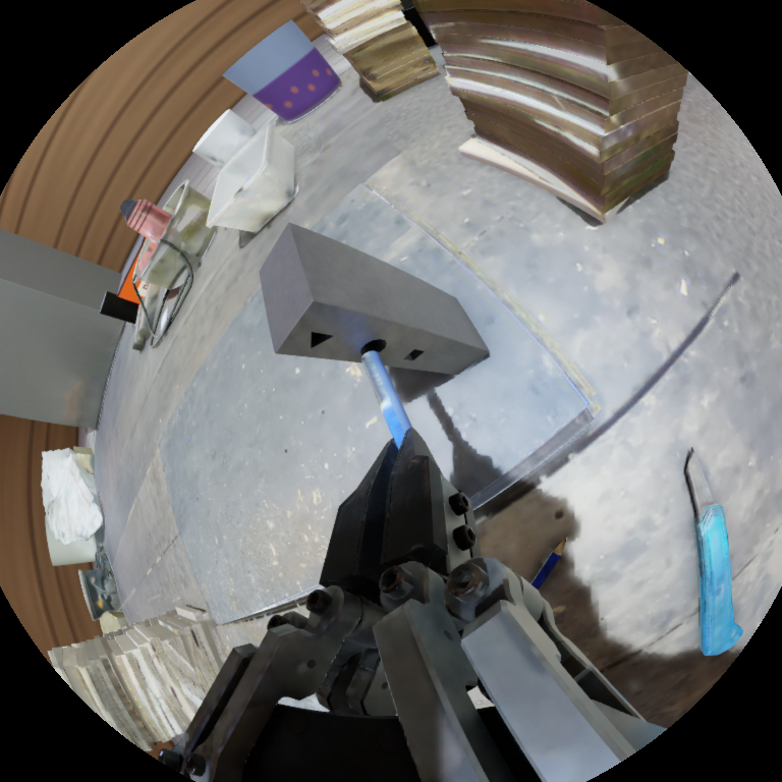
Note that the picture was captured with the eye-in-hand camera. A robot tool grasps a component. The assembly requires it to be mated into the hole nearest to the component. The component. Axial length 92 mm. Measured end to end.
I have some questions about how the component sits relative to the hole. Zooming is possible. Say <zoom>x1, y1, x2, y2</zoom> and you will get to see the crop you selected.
<zoom>320, 320, 430, 430</zoom>
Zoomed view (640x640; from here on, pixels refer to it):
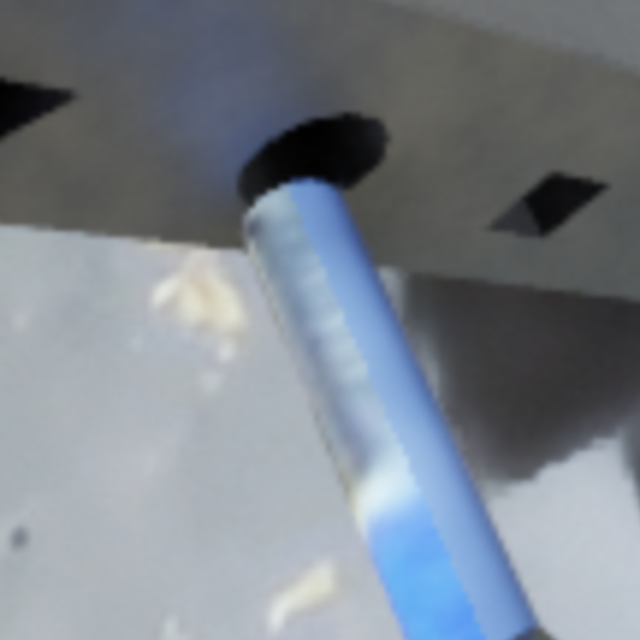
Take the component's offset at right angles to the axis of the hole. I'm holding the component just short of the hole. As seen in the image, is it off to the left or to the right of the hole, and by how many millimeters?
To the left, 3.0 mm
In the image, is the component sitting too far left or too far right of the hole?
Left
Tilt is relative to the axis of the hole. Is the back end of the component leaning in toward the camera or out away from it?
toward
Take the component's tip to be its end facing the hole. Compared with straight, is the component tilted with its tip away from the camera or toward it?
It's tilted with its tip away from the camera.
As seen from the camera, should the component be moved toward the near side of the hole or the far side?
near
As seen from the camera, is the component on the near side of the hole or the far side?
far
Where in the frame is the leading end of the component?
(293, 220)
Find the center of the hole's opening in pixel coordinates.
(313, 164)
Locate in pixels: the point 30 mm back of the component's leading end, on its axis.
(430, 535)
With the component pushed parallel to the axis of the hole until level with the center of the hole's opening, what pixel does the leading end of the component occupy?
(286, 202)
